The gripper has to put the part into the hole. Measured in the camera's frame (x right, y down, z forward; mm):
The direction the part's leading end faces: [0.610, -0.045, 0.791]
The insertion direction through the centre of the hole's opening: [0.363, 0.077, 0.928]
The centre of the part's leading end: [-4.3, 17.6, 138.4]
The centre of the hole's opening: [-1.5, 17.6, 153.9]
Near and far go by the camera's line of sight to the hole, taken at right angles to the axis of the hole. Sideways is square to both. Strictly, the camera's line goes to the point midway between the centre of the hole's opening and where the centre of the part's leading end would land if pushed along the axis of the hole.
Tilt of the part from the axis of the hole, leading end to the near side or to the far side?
Near side
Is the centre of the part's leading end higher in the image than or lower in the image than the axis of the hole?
Lower
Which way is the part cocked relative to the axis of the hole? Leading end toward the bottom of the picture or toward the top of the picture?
Up
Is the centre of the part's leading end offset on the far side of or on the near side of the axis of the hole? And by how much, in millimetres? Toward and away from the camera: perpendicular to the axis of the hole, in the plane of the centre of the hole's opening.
2.8 mm to the near side
